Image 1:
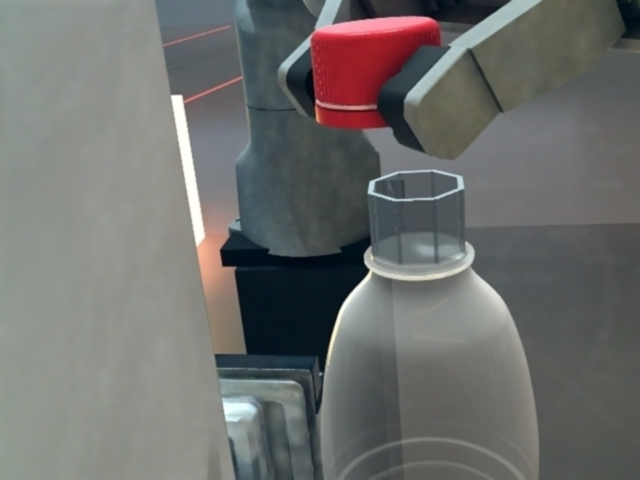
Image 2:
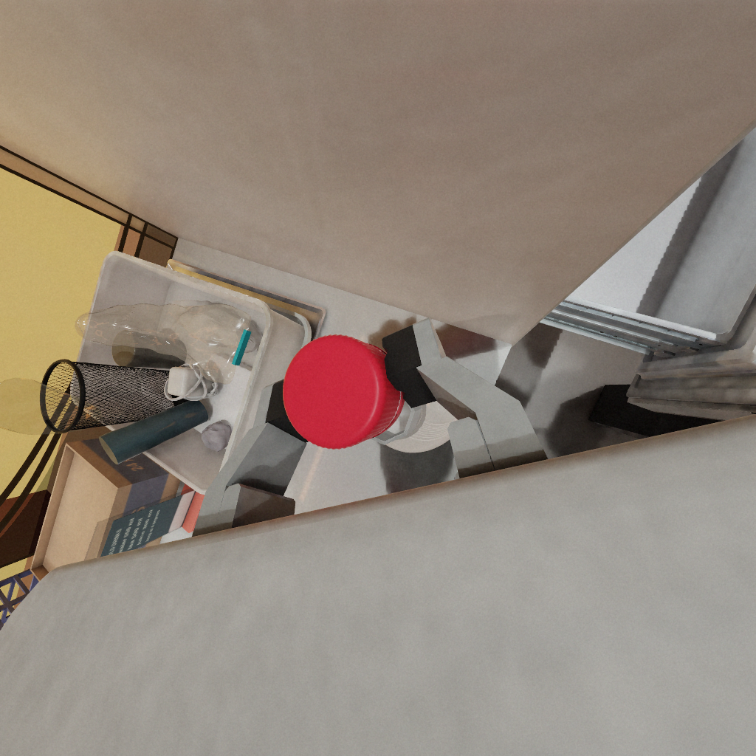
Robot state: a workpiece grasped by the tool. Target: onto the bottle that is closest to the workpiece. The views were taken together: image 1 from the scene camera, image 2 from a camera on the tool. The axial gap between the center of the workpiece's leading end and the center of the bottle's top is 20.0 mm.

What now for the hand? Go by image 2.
Shift the workpiece 9 mm down in the image. Then guide it straight on.
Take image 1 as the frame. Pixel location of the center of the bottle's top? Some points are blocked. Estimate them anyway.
(415, 184)
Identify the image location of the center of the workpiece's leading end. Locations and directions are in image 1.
(380, 114)
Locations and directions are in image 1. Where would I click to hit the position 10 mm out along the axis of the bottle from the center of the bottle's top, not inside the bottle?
(413, 147)
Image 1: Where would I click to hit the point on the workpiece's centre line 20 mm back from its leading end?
(374, 31)
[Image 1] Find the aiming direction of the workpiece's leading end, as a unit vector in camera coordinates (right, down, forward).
[0.10, 0.92, 0.37]
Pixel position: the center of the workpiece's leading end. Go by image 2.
(359, 391)
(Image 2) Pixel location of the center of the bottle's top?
(382, 412)
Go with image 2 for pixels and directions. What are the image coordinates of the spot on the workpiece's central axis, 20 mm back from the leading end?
(331, 391)
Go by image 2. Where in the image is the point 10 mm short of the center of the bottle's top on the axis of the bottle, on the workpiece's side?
(374, 414)
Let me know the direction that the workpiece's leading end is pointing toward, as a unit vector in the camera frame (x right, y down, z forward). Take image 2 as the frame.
[0.31, 0.04, 0.95]
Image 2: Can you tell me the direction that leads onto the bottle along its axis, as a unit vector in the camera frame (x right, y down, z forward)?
[0.32, 0.03, 0.95]
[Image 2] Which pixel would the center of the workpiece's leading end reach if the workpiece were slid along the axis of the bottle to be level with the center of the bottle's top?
(378, 390)
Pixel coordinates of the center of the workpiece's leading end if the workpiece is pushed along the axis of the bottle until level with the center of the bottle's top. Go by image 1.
(385, 191)
